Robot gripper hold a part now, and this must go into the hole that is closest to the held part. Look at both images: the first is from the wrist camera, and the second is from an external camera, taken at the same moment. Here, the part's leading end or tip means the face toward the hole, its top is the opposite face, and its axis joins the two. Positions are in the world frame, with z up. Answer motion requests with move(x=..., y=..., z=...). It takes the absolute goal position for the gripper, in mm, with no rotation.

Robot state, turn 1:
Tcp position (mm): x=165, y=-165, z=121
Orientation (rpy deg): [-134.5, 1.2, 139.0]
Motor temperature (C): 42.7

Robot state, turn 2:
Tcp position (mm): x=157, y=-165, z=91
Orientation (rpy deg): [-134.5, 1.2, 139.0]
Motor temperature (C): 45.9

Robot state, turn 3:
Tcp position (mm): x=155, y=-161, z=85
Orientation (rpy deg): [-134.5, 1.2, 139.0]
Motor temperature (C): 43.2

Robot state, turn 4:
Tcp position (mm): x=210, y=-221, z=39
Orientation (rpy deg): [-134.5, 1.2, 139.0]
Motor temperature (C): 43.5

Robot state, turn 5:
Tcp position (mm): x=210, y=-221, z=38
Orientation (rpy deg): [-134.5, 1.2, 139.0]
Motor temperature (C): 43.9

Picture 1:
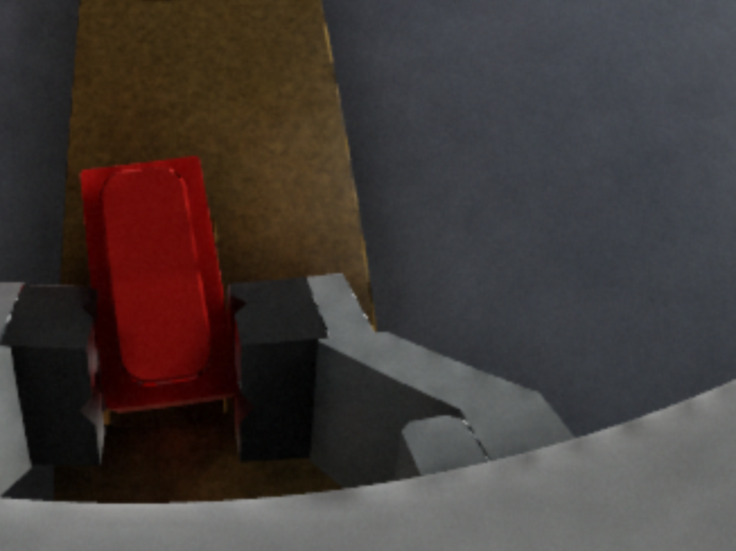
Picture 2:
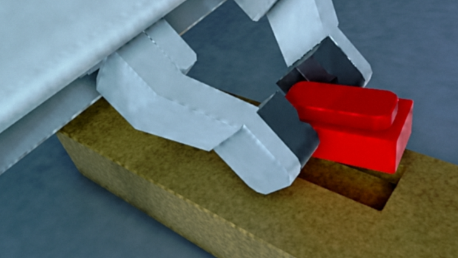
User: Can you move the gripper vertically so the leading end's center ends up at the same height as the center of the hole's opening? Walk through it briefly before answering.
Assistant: Now at x=210, y=-221, z=38
Move by x=0, y=0, z=-11
x: 210 + 0 = 210
y: -221 + 0 = -221
z: 38 - 11 = 27
Answer: move(x=210, y=-221, z=27)
